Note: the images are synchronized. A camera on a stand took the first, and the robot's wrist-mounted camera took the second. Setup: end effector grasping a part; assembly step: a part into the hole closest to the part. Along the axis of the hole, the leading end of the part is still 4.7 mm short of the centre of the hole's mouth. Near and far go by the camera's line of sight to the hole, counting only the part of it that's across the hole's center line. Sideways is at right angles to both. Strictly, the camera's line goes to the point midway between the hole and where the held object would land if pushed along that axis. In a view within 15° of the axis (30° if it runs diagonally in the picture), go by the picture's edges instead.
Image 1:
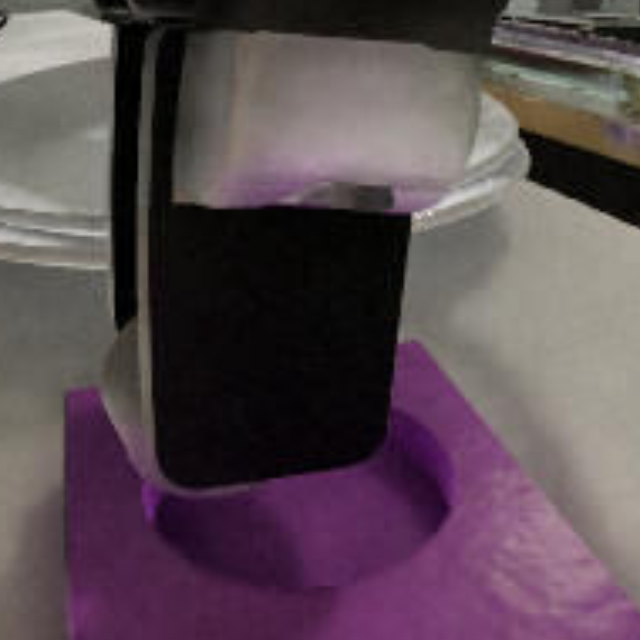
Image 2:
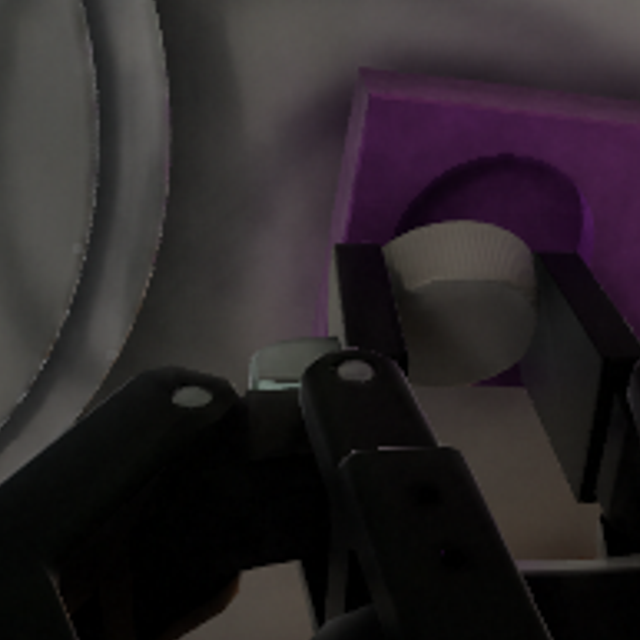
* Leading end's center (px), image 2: (445, 285)
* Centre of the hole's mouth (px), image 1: (298, 472)
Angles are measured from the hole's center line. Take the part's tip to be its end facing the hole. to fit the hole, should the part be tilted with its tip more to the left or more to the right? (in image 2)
left
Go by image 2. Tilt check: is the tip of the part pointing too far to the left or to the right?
right
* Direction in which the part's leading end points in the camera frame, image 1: [0.16, 0.78, 0.61]
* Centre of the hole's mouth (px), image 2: (493, 252)
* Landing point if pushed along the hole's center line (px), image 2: (439, 270)
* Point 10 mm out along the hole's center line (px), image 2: (509, 284)
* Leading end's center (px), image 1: (244, 401)
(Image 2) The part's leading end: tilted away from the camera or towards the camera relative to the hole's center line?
Towards
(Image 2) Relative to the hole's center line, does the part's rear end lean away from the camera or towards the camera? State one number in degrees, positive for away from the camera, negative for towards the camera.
16
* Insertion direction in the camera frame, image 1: [-0.10, 0.87, 0.47]
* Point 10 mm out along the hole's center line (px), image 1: (294, 394)
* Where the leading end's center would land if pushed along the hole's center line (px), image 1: (247, 435)
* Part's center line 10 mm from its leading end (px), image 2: (456, 335)
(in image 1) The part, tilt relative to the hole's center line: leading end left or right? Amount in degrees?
Right, 17 degrees
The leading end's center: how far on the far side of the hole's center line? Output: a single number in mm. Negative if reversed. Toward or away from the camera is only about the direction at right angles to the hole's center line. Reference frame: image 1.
7.4
